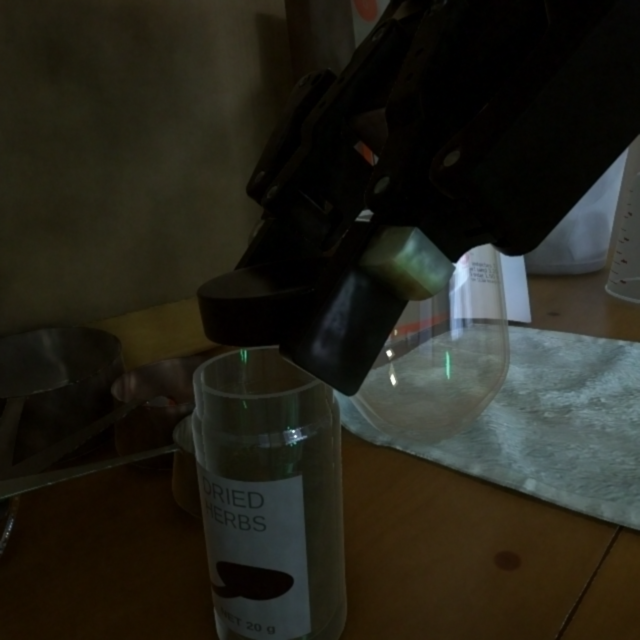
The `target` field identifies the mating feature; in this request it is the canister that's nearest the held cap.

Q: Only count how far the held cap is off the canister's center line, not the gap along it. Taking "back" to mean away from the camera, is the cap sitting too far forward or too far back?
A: too far back
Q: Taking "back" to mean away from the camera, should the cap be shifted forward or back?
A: forward
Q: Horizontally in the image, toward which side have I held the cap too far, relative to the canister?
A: The right.
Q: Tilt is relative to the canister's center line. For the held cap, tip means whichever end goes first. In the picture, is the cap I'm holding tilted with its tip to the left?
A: No
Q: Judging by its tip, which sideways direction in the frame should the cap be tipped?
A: Left
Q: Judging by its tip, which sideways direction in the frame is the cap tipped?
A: Right
